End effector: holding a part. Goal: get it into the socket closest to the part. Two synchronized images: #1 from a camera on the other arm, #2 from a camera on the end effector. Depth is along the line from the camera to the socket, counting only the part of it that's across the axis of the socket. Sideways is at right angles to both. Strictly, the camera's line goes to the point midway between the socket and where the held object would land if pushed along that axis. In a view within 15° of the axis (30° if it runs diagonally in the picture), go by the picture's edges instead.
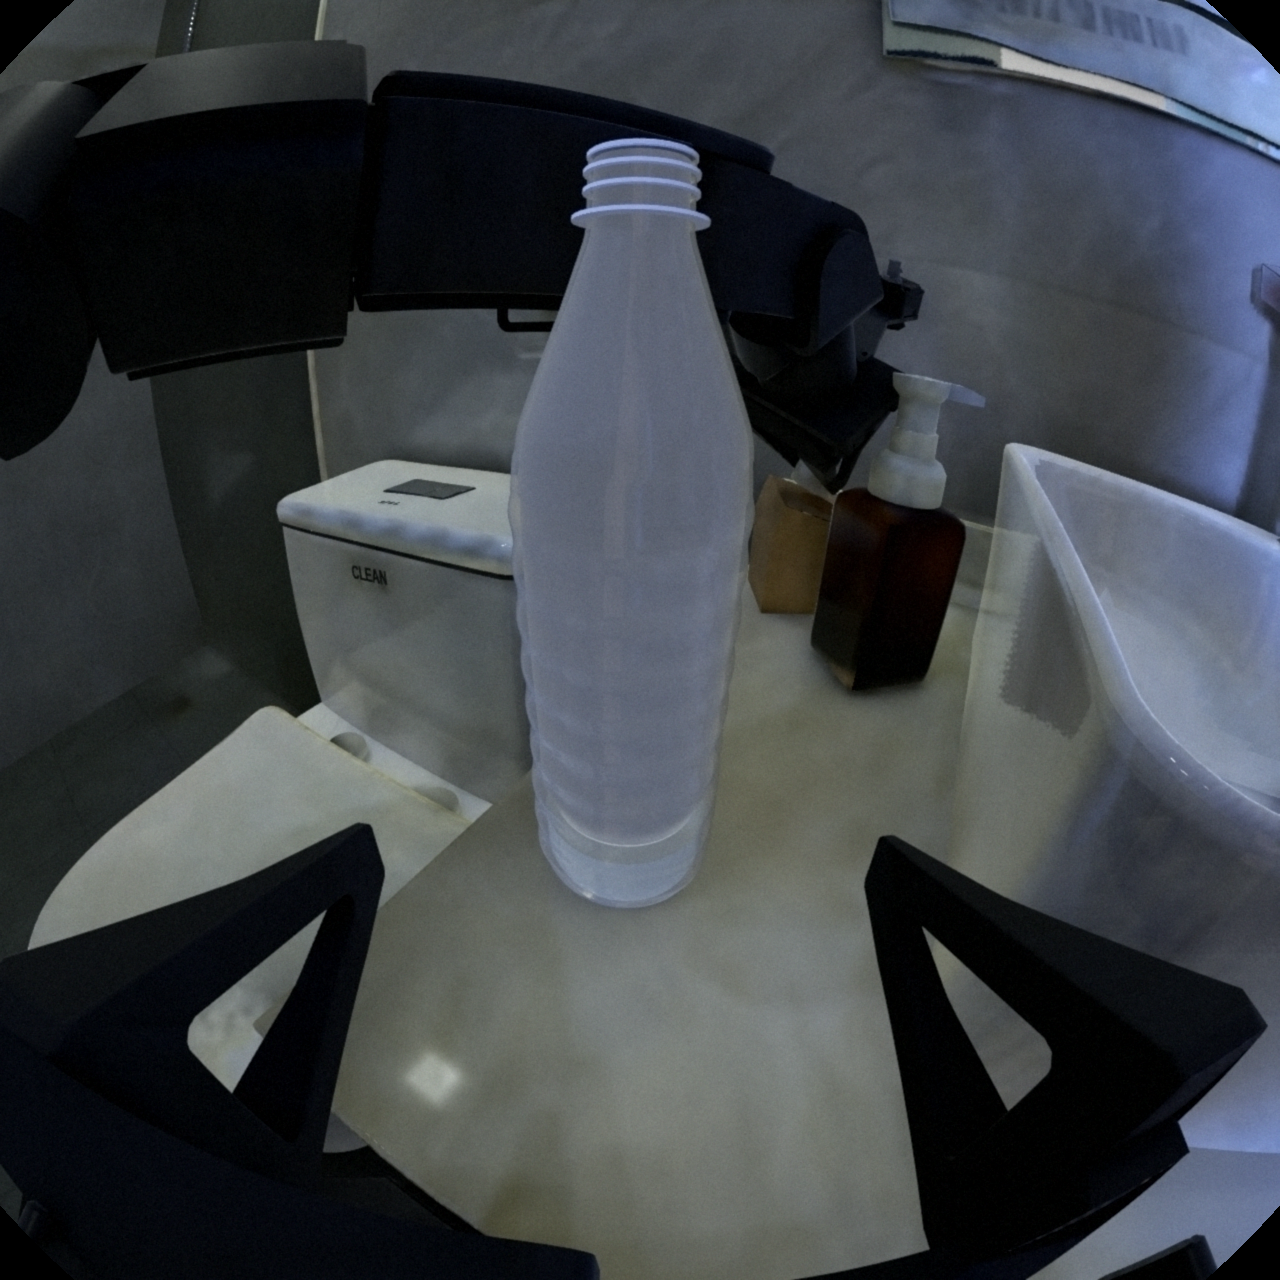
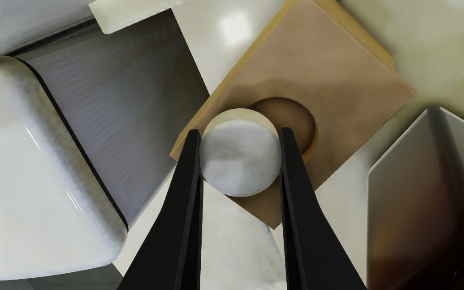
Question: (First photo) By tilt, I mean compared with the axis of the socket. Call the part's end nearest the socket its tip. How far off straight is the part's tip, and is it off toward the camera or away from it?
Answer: 3.8°, toward the camera

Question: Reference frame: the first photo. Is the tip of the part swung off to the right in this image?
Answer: No.

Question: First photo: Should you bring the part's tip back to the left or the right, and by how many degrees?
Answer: The right, 3.1°

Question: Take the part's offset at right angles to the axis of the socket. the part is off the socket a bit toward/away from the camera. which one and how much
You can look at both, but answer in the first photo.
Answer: away, 5.5 mm

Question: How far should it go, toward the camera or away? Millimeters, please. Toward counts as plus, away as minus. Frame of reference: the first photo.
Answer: +5.5 mm

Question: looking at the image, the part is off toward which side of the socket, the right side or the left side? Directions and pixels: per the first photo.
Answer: the left side

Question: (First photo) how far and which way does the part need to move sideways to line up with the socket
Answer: 12.8 mm right

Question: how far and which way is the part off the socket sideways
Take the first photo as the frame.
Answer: 12.8 mm left
